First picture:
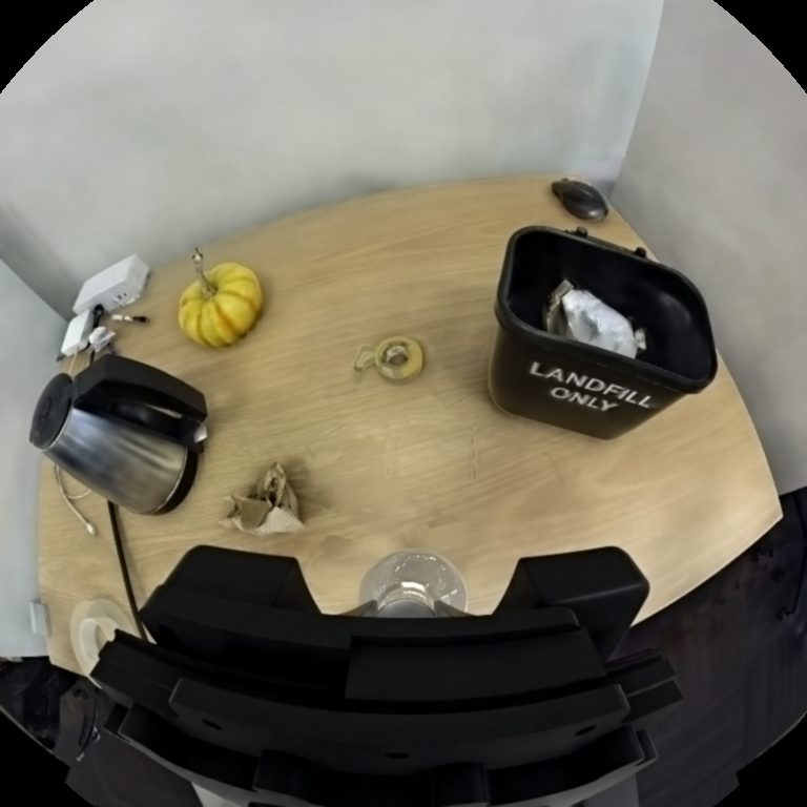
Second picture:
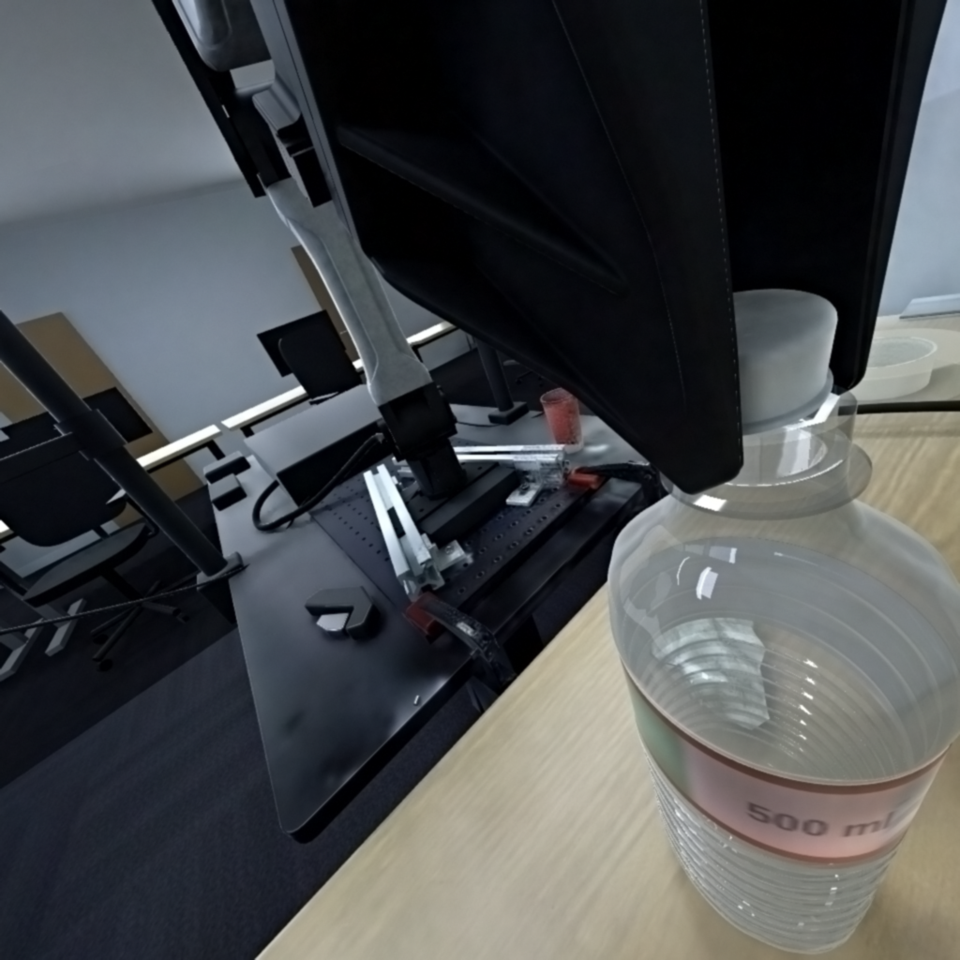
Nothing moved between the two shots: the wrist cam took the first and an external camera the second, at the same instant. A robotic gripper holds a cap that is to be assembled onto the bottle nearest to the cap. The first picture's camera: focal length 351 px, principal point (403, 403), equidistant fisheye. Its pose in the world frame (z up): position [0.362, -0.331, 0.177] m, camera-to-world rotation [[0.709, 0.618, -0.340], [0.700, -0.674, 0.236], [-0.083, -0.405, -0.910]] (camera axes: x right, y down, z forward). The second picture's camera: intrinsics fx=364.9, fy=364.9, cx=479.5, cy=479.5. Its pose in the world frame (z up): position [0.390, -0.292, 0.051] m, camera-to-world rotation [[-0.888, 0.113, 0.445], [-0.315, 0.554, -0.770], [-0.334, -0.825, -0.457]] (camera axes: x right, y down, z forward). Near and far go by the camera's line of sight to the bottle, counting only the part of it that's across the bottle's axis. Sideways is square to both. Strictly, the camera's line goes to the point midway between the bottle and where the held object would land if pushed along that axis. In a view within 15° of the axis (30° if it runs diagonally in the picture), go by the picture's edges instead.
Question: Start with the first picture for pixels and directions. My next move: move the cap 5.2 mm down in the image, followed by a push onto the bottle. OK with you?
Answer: No. That move goes the wrong way. Tilt the cap's tail end 4 deg left and 8 deg down in the image, pivoting on its leading end. Shift the cap 5.2 mm up in the image. Then slide it straight on.
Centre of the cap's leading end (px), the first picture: (405, 629)
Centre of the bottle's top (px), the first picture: (405, 617)
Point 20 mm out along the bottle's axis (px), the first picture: (401, 626)
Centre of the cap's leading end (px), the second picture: (721, 389)
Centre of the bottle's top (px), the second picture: (751, 407)
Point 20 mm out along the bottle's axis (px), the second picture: (752, 281)
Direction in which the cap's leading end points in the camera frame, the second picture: [0.34, 0.74, 0.58]
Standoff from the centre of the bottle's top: 2.6 mm
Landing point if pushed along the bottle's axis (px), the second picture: (722, 403)
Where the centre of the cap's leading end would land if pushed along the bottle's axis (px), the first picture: (405, 628)

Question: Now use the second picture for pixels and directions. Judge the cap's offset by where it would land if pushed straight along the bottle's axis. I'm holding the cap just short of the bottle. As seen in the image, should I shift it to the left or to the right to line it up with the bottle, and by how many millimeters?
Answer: To the right, 4.3 mm

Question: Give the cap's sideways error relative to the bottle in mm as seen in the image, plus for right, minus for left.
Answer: -4.3 mm

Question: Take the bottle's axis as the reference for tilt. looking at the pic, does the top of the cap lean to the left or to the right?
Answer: right

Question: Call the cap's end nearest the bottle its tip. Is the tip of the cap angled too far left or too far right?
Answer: Too far left
